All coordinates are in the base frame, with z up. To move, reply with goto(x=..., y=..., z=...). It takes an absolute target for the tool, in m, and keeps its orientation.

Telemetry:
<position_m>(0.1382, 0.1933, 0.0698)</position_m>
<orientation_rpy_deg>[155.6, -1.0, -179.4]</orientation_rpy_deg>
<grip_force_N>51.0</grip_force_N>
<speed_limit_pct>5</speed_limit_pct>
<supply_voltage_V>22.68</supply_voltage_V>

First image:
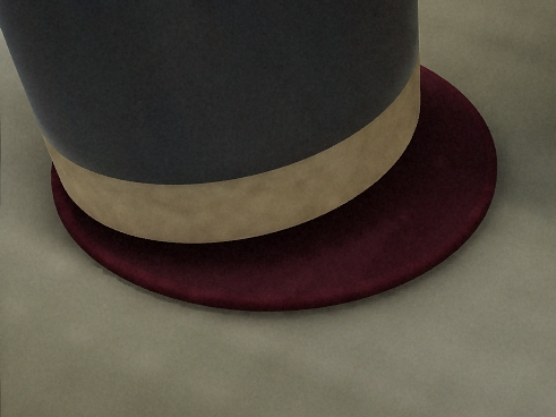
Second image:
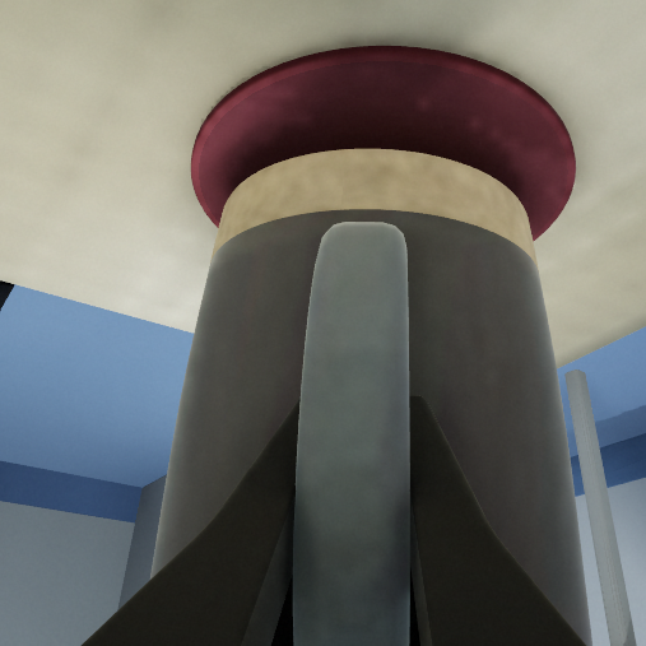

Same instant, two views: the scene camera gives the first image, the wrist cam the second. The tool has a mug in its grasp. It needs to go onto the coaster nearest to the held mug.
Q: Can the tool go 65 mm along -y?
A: goto(x=0.1382, y=0.1283, z=0.0698)
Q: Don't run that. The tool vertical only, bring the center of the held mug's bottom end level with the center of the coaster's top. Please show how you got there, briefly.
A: Now at (0.1382, 0.1933, 0.0698)
Move by (0.0000, 0.0000, -0.0054)
x: 0.1382 + 0.0000 = 0.1382
y: 0.1933 + 0.0000 = 0.1933
z: 0.0698 - 0.0054 = 0.0644
So: goto(x=0.1382, y=0.1933, z=0.0644)
